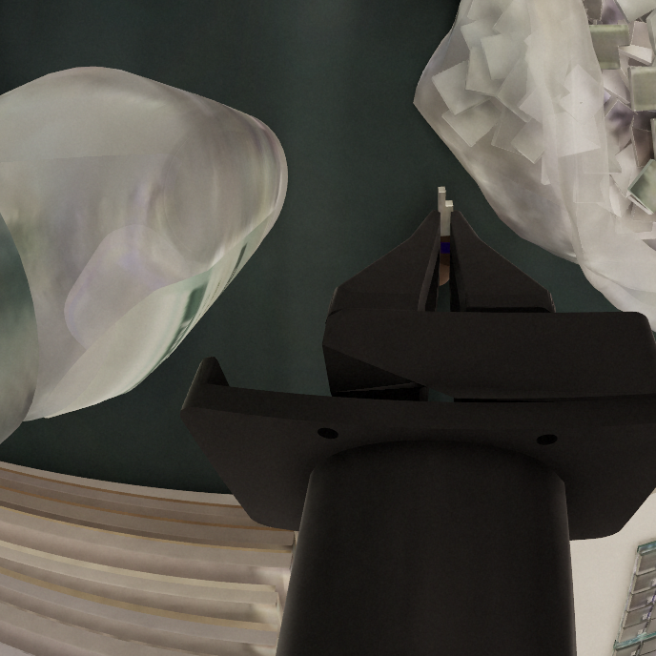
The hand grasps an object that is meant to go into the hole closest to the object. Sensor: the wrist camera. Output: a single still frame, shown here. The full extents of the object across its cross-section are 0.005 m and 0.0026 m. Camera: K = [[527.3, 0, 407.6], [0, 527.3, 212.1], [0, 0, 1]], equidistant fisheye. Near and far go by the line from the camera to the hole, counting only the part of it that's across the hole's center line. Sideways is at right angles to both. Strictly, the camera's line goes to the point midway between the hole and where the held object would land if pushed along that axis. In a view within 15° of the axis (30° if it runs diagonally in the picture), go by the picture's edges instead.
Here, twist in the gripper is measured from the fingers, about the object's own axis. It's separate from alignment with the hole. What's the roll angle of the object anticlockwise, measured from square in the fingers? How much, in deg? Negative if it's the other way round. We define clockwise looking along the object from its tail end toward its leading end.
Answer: 6

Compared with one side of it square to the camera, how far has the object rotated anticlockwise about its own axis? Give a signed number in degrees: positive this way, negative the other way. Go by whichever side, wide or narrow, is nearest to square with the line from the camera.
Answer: 6

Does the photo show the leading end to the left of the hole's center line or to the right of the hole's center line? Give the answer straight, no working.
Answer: left

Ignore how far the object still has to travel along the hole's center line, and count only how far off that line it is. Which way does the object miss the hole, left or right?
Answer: left

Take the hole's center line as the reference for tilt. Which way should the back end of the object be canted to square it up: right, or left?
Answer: It should be canted right.

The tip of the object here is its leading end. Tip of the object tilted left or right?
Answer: Right

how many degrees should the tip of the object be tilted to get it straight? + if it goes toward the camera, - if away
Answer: -22°

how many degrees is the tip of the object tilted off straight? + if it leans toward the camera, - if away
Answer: +22°

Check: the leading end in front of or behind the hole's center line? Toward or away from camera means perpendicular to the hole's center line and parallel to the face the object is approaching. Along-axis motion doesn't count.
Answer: behind

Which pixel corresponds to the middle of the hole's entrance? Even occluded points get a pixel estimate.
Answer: (449, 247)

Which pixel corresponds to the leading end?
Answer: (445, 233)

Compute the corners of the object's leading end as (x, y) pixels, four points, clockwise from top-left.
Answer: (437, 231), (451, 231), (452, 236), (438, 236)

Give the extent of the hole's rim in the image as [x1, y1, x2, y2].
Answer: [441, 243, 457, 252]

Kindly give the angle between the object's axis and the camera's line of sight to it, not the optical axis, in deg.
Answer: 46

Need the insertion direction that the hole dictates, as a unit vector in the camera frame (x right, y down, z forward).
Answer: [-0.10, 0.34, 0.93]

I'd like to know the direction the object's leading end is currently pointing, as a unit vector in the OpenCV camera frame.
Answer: [0.04, 0.75, 0.66]

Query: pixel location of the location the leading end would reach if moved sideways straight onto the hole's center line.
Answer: (453, 242)

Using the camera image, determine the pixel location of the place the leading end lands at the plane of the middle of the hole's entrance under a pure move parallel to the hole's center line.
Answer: (442, 239)
